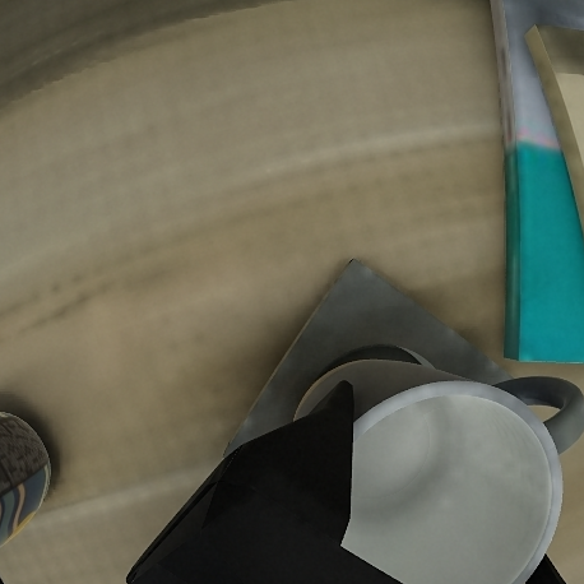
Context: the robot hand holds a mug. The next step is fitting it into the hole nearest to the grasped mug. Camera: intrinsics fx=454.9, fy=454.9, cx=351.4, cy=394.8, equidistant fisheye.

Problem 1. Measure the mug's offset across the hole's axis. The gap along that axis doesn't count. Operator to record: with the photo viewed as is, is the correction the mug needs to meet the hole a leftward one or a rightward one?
Rightward

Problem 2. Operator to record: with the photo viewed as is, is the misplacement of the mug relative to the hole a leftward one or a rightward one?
Leftward

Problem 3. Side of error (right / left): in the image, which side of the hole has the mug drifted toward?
Left

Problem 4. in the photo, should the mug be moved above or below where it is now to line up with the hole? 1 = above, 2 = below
1

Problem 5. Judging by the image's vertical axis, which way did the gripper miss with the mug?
Down

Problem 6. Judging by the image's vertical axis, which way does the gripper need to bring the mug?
Up
